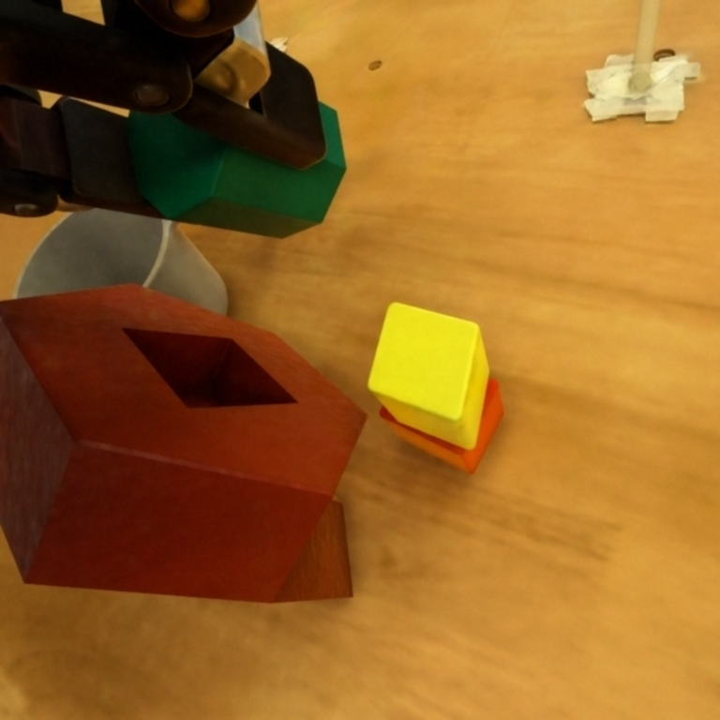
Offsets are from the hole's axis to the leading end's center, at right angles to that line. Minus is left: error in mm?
-15 mm
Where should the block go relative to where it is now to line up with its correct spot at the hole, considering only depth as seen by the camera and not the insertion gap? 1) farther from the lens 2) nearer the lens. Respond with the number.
2
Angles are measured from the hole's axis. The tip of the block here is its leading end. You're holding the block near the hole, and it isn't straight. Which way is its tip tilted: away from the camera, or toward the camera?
away
